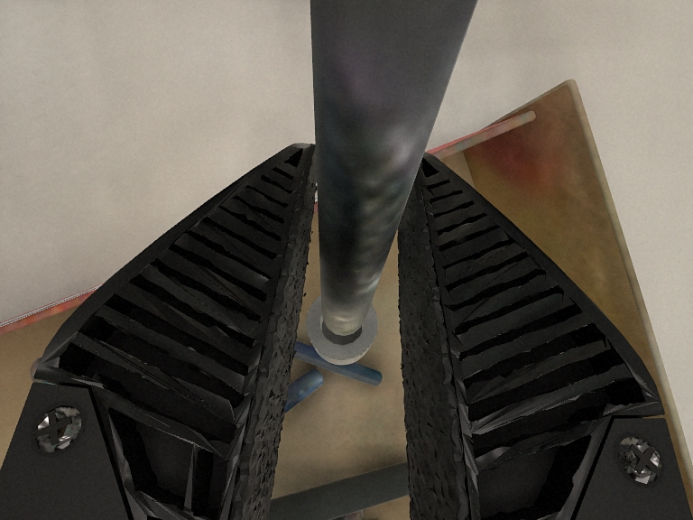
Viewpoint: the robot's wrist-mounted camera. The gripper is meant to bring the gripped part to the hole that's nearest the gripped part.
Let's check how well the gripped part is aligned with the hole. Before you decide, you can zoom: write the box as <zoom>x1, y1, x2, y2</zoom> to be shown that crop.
<zoom>280, 250, 400, 370</zoom>
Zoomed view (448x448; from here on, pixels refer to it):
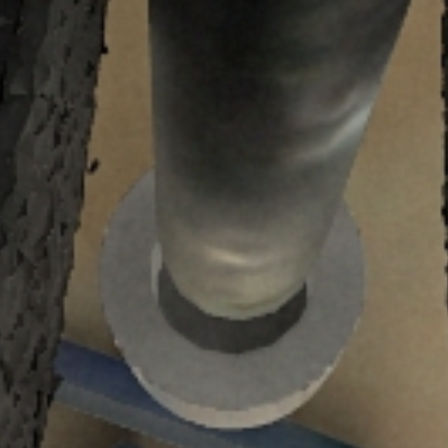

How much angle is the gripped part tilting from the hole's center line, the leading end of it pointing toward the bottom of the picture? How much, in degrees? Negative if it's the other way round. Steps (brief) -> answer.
Leading end at (237, 248)
50 mm back along its center line: (273, 15)
If it were straight, that would be at (242, 88)
The difference has a component of 74.7 px toward the top of the picture
At about 16.59 px/mm, that's 74.7 / 16.59 = 4.5 mm
Its tail end leans asin(4.5 / 50) = 5° that way, so its leading end points toward the bottom of the picture
Final answer: 5

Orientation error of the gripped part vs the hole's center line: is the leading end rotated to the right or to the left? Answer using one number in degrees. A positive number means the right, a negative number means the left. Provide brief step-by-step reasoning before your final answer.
Leading end at (237, 248)
50 mm back along its center line: (273, 15)
If it were straight, that would be at (242, 88)
The difference has a component of 30.8 px to the right
At about 17.45 px/mm, that's 30.8 / 17.45 = 1.8 mm
Its tail end leans asin(1.8 / 50) = 2° that way, so its leading end points to the left
Final answer: -2

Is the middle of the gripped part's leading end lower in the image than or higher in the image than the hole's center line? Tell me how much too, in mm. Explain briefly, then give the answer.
Leading end at (237, 248), hole at (232, 270)
Gap along the axis ≈ 9.7 mm
Pushed straight in, it lands at (237, 266)
Its miss has a component of 3.8 px toward the top of the picture
Scale that way ≈ 10.41 px/mm
Offset = 3.8 / 10.41 = 0.4 mm
Final answer: Higher, 0.4 mm

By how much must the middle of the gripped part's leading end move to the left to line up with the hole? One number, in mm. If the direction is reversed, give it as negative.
0.4

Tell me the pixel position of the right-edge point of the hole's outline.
(315, 270)

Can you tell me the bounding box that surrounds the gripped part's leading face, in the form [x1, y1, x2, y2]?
[163, 177, 311, 323]

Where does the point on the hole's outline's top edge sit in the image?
(232, 189)

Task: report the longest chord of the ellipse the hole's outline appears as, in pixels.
166 px

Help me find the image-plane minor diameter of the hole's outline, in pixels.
161 px

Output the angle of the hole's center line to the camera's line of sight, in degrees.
9°

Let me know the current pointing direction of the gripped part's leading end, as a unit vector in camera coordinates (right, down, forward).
[-0.05, 0.40, 0.91]

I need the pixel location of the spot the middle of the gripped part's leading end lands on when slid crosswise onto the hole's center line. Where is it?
(232, 252)
